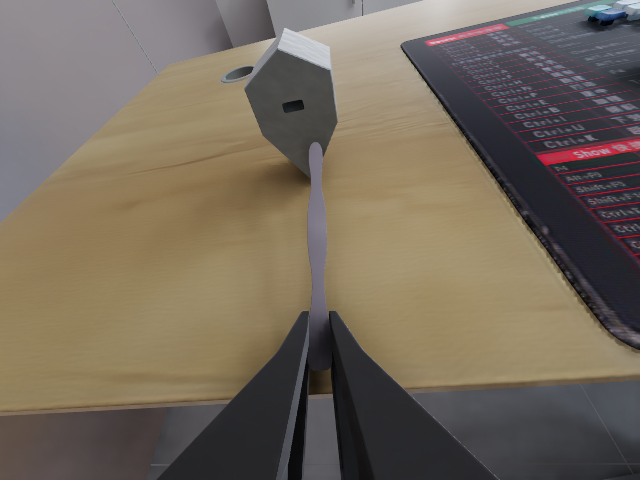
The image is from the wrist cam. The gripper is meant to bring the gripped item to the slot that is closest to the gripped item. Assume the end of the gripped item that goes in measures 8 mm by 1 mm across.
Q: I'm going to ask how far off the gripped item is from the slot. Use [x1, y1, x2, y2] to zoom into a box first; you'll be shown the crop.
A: [250, 50, 370, 170]
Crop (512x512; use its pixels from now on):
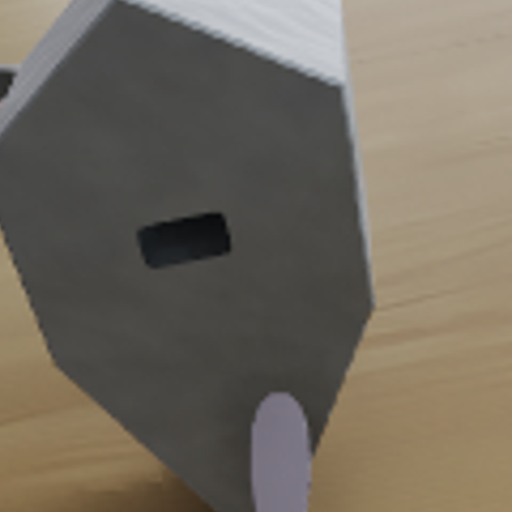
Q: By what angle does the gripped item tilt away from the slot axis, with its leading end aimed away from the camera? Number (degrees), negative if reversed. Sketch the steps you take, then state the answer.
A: If it were straight, the gripped item would be seen about 31° from end-on
It's seen about 42° from end-on
Its back end leans 42 - 31 = 11° away from the camera, so its leading end points toward the camera
Answer: -11
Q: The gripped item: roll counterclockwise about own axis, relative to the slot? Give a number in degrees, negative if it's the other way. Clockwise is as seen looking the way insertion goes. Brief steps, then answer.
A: Across its leading end, its midline runs from (261, 395) to (295, 393)
Matched to the slot, that would run from (262, 397) to (295, 391)
So it's rolled about 9° clockwise
Answer: -9
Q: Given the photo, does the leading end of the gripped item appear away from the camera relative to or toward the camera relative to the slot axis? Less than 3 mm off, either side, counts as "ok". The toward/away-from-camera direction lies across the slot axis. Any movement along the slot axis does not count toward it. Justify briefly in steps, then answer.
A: Leading end at (278, 394), slot at (184, 240)
Gap along the axis ≈ 18.9 mm
Pushed straight in, it lands at (280, 325)
Its miss has a component of 70.0 px away from the camera
Scale that way ≈ 6.89 px/mm
Offset = 70.0 / 6.89 = 10.2 mm
Answer: away
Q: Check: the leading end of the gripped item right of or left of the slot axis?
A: right
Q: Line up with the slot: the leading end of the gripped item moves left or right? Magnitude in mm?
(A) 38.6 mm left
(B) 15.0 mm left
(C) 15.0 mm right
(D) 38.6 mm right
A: B
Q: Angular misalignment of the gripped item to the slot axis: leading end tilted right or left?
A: left
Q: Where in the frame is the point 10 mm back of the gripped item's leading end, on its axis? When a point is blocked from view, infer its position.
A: (279, 447)
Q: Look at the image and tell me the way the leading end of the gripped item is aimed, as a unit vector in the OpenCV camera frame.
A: [-0.02, -0.90, 0.44]
